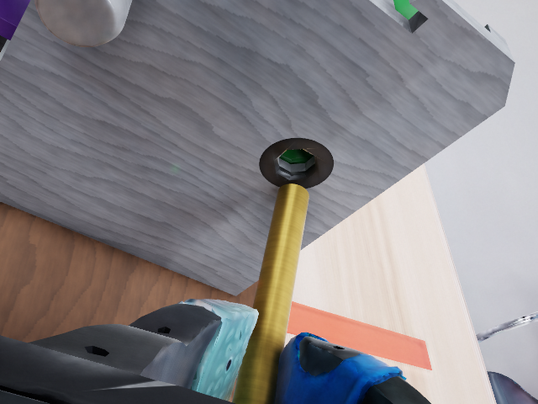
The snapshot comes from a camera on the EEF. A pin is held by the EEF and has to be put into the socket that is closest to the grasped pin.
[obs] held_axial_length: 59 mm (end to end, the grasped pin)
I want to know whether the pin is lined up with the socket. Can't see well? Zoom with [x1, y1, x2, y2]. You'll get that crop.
[180, 100, 410, 330]
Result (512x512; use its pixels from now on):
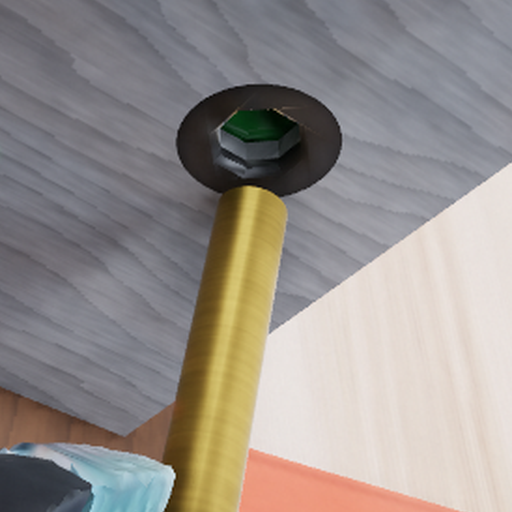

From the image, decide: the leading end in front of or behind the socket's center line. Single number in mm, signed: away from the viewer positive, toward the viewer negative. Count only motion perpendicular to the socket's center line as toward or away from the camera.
7.9

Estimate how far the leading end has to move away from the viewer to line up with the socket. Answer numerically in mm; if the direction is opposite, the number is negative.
-7.9

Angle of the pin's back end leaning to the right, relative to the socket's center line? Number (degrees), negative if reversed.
-8

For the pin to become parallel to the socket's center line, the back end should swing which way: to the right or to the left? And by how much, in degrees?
8 deg right

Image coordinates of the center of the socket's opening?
(259, 143)

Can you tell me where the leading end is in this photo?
(252, 207)

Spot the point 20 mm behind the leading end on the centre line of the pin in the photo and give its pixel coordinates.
(225, 351)

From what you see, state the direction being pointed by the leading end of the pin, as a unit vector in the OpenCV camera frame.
[0.17, -0.74, 0.65]

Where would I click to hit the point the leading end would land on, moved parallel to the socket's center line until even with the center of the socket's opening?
(253, 192)
